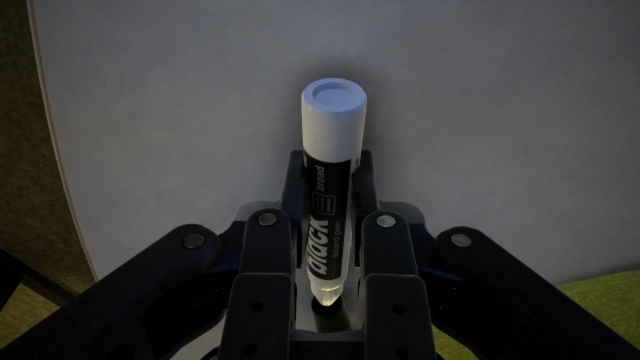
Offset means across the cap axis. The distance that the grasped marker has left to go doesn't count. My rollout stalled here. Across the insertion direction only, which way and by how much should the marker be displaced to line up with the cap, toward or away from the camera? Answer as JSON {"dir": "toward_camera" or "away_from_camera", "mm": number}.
{"dir": "away_from_camera", "mm": 1.8}
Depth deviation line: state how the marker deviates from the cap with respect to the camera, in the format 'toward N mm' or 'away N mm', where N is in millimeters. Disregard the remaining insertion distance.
toward 1.8 mm
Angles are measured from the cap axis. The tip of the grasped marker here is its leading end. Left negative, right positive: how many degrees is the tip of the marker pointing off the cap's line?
-9.7°
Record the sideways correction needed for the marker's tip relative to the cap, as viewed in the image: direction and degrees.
Right, 9.7°
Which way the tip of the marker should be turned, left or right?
It should be turned to the right.
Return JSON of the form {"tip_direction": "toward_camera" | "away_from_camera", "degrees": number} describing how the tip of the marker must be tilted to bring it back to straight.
{"tip_direction": "toward_camera", "degrees": 5.2}
